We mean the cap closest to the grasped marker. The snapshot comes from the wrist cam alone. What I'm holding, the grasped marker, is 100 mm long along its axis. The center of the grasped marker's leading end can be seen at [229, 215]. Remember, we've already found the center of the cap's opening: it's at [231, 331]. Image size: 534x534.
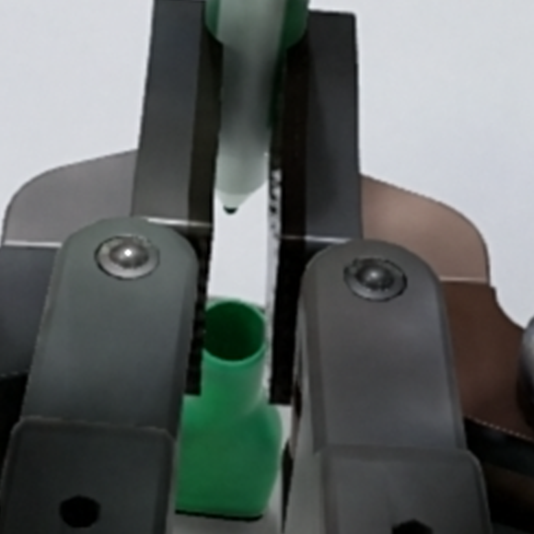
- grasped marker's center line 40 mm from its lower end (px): [251, 50]
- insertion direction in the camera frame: [-0.09, 0.64, 0.77]
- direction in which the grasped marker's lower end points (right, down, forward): [-0.08, 0.50, 0.86]

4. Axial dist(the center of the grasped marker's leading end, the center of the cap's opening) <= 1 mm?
no
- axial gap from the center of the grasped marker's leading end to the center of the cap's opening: 27.3 mm
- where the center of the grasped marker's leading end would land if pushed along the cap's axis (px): [214, 331]

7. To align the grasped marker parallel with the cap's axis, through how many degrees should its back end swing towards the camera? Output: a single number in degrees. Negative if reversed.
-10

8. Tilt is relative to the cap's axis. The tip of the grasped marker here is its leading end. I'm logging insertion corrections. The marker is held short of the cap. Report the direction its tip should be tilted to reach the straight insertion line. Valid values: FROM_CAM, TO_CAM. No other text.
TO_CAM
